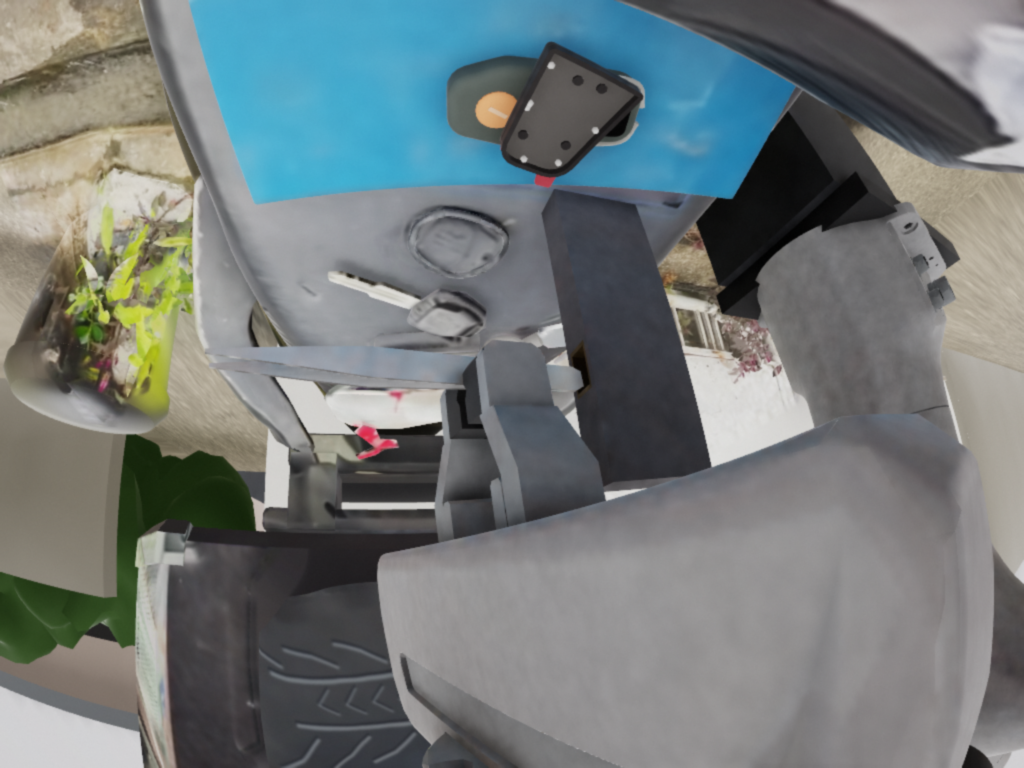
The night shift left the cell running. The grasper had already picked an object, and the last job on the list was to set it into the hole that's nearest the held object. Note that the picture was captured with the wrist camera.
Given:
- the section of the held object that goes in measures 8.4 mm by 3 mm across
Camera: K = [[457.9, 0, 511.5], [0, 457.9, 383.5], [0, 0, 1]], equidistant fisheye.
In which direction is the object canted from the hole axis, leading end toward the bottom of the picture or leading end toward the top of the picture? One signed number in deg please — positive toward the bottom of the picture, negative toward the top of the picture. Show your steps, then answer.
Leading end at (580,379)
50 mm back along its center line: (428,370)
If it were straight, that would be at (421,373)
The difference has a component of 3.2 px toward the top of the picture
At about 3.62 px/mm, that's 3.2 / 3.62 = 0.9 mm
Its tail end leans asin(0.9 / 50) = 1° that way, so its leading end points toward the bottom of the picture
So: 1

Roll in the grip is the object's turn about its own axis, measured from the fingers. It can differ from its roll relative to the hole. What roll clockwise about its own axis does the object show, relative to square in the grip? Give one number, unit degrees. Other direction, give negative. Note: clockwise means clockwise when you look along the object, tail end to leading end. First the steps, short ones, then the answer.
Across its leading end, its midline runs from (578,370) to (582,389)
Square in the fingers, that would run from (578,370) to (582,389)
So it's rolled about 0°
So: 0

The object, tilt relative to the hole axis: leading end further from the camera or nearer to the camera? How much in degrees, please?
Further, 10°

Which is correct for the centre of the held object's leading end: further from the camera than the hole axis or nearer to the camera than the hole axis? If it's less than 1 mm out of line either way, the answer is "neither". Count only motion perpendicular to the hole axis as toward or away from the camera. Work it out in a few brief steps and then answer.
Leading end at (580,379), hole at (580,369)
Gap along the axis ≈ 2.3 mm
Pushed straight in, it lands at (587,380)
Its miss has a component of 6.9 px nearer to the camera
Scale that way ≈ 1.39 px/mm
Offset = 6.9 / 1.39 = 5.0 mm
So: Nearer

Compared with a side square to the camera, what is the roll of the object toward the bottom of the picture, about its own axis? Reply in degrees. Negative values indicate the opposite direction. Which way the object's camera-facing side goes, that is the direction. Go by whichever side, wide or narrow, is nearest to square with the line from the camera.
-25

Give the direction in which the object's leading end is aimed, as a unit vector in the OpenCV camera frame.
[0.88, 0.05, 0.47]

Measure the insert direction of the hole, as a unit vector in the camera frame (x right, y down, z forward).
[0.95, 0.04, 0.31]
